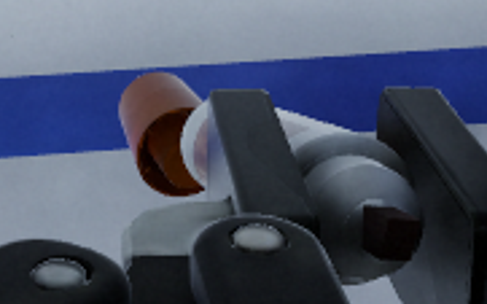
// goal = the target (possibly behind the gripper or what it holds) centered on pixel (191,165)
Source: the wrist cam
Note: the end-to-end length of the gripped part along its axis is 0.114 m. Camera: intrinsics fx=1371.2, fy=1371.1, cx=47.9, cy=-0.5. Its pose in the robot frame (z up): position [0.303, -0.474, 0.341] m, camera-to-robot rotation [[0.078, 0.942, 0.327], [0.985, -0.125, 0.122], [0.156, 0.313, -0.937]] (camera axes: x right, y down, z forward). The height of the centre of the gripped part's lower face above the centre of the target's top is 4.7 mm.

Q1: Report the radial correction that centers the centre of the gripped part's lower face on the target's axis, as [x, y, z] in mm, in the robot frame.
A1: [5.4, -6.1, 0.0]

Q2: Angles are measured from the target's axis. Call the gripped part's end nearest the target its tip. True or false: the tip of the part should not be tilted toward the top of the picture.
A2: False

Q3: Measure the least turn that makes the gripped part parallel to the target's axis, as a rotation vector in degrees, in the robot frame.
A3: [-6, 20, 0]

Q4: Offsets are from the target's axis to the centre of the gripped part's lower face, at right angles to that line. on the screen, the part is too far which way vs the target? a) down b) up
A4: b

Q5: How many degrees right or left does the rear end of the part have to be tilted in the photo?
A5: 8° right.

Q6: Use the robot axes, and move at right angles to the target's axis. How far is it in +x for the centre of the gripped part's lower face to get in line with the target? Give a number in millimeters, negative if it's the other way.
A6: +5.4
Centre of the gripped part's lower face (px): (230, 144)
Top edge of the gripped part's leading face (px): (229, 94)
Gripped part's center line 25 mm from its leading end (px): (252, 157)
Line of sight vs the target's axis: 29 degrees
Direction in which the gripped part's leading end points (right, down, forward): [-0.01, 0.02, 1.00]
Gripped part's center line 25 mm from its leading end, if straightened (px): (273, 208)
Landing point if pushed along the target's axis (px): (222, 133)
